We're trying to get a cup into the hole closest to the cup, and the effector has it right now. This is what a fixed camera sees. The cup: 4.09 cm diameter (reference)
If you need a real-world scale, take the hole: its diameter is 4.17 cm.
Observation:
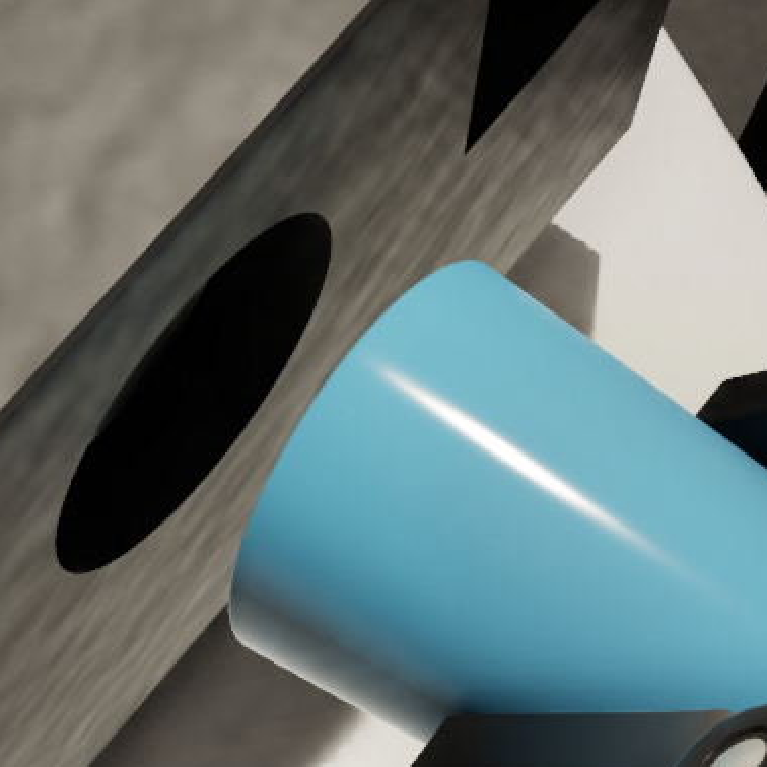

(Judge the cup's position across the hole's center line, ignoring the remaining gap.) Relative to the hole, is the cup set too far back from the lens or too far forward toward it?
Too far forward toward the lens, 5.1 mm.
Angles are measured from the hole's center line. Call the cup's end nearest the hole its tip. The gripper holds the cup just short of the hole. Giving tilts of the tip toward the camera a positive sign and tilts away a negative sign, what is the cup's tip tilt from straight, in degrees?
-6°
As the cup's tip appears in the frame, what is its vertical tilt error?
Tip tilted down
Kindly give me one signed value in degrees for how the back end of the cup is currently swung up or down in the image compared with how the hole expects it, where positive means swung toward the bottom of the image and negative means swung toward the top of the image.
-4°
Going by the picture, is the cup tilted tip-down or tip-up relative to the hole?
tip-down
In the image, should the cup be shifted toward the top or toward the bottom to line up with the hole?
Toward the bottom
